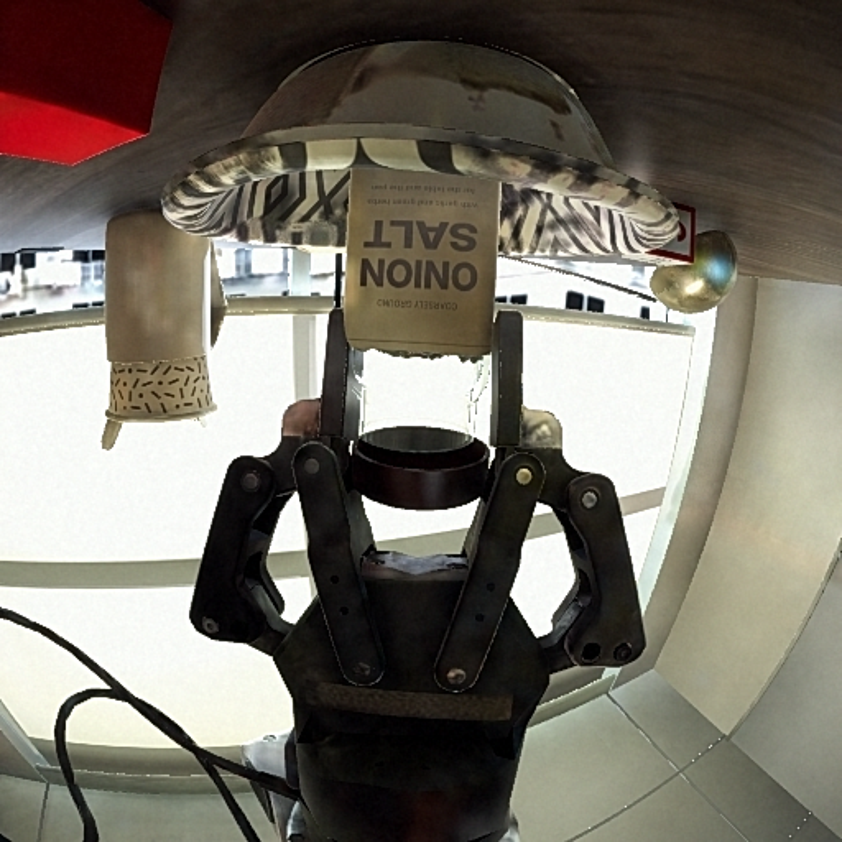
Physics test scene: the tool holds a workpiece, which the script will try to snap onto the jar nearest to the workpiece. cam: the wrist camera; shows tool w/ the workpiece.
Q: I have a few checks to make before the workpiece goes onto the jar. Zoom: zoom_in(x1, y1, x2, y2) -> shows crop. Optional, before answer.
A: zoom_in(310, 310, 590, 590)
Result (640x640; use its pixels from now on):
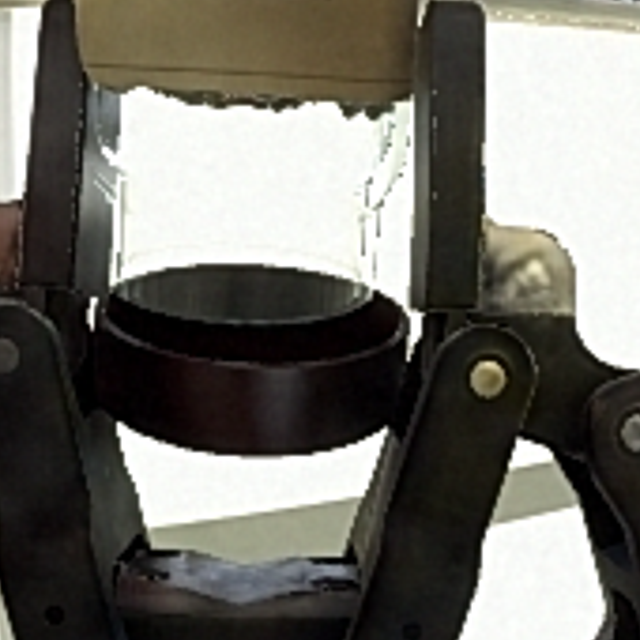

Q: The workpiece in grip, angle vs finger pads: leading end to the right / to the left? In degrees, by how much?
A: right, 2 degrees

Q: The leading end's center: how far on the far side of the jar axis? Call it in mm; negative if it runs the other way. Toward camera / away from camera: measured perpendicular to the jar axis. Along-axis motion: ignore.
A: -5.4

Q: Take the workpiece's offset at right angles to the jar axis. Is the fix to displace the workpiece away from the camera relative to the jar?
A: Yes

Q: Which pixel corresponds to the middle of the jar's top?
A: [239, 278]

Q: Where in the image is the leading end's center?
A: [252, 307]

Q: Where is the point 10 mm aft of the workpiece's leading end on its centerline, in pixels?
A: [249, 374]

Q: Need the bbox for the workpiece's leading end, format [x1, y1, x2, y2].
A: [94, 262, 410, 368]

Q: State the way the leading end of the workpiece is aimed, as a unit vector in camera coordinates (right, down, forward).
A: [0.05, -0.96, -0.27]

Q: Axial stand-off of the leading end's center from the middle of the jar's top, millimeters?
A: 2.4 mm

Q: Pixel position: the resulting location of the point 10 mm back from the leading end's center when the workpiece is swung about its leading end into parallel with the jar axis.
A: [249, 374]

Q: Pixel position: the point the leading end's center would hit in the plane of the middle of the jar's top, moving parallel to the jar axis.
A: [253, 291]
